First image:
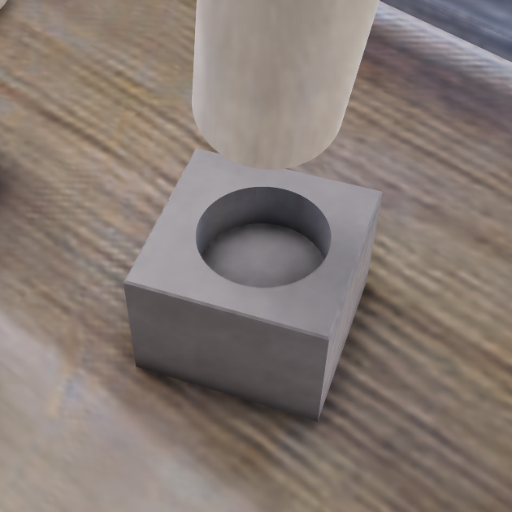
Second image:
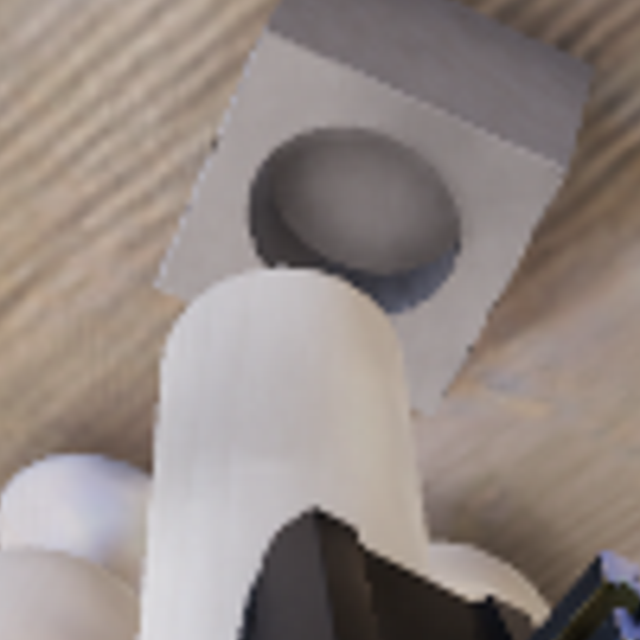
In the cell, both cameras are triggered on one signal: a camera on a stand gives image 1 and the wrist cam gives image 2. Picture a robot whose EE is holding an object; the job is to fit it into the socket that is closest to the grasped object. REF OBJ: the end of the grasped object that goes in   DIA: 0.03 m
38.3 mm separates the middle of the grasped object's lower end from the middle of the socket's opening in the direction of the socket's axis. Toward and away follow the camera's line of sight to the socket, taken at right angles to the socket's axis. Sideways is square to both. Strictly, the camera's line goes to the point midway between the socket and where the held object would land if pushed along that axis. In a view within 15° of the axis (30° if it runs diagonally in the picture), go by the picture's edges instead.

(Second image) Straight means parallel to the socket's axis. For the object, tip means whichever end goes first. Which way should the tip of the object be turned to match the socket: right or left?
Right

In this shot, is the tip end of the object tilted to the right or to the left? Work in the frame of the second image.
It's tilted to the left.

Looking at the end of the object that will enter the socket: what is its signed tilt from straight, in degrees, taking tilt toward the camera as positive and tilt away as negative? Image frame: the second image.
-9°

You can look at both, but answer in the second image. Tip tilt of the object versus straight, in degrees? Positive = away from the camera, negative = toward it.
+9°

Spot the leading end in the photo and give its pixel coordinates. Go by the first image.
x=267, y=104

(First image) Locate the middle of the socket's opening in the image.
x=263, y=235

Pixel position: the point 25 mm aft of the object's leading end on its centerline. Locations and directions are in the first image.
x=283, y=19

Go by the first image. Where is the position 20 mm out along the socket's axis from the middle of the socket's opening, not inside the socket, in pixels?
x=265, y=172

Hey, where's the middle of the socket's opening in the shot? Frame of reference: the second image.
x=352, y=224

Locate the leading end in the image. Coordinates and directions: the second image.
x=283, y=373

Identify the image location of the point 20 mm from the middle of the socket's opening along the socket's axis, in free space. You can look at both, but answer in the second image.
x=319, y=298

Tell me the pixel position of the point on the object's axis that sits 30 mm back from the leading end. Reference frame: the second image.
x=286, y=511

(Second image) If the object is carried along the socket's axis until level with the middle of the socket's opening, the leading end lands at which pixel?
x=350, y=224

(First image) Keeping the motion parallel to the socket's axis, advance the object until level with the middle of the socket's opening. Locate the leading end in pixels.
x=262, y=233
